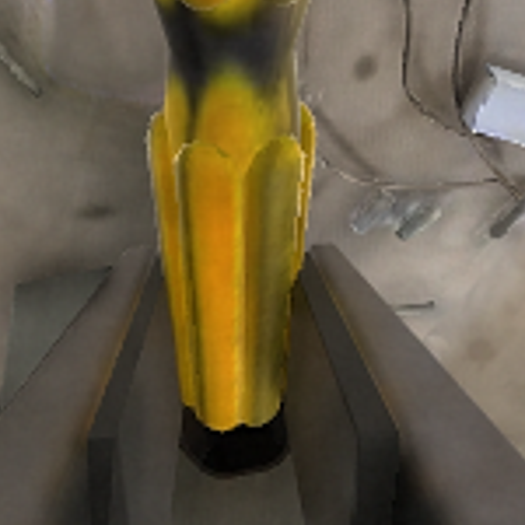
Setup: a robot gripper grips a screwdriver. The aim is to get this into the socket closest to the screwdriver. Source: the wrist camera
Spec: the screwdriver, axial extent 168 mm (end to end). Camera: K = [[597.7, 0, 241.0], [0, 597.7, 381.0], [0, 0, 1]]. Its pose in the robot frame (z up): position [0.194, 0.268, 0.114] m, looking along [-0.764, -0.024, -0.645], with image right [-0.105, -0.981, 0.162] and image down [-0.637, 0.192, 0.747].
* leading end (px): (233, 395)
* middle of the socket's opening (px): (237, 423)
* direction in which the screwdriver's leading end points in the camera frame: [-0.01, 0.63, 0.77]
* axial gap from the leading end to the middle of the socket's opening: 5.8 mm
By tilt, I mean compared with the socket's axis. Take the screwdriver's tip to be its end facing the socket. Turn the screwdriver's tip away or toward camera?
toward
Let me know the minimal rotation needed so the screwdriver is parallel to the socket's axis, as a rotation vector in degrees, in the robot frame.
[0, 2, 6]
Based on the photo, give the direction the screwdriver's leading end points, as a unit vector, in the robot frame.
[-0.99, 0.11, -0.03]
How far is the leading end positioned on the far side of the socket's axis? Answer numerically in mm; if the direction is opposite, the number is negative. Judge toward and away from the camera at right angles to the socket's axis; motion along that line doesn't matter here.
1.6
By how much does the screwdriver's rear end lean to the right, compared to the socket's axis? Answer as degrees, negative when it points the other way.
6
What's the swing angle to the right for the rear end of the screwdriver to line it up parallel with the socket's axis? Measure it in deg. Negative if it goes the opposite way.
-6
